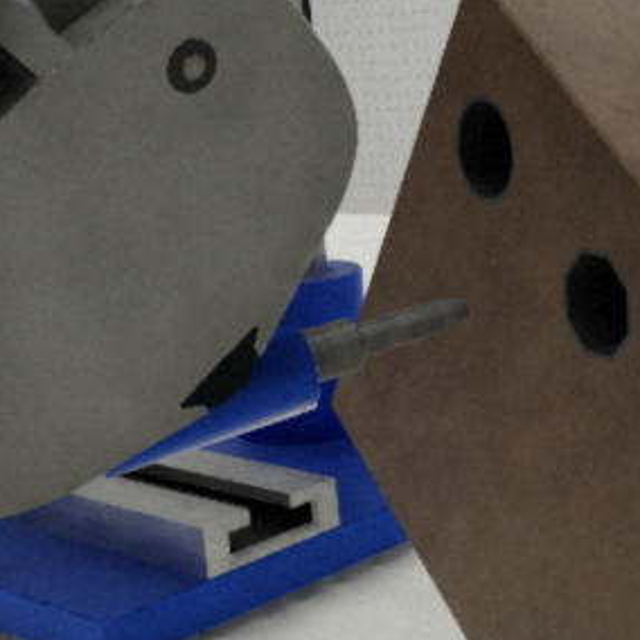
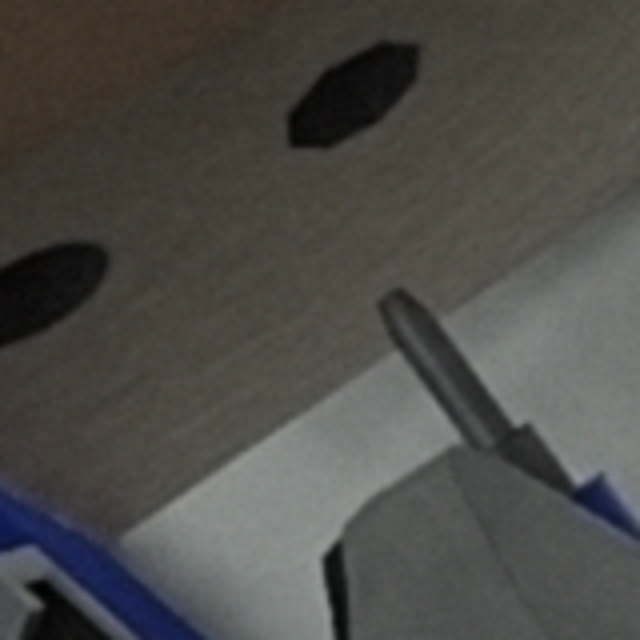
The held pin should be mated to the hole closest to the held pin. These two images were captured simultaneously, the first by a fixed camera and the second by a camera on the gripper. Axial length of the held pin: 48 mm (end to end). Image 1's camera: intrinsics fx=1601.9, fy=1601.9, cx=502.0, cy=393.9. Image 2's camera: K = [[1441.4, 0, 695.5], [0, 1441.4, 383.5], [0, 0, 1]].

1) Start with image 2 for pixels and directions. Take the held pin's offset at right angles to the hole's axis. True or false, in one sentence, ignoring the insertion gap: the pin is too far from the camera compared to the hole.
True, it is too far from the camera.
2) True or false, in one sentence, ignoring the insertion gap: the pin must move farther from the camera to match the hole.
False, it must not move farther from the camera.
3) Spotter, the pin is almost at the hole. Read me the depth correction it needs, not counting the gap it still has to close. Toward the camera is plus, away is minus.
+2.9 mm
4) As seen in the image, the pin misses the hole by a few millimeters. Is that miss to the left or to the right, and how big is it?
To the left, 7.6 mm
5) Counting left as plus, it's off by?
7.6 mm
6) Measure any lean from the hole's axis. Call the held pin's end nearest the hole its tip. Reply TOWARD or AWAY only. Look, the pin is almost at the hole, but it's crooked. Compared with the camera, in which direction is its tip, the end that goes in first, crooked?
TOWARD
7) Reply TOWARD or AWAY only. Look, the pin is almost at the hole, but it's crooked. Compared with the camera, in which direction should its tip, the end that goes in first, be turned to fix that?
AWAY
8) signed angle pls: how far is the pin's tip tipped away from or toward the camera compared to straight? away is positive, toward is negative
-10°
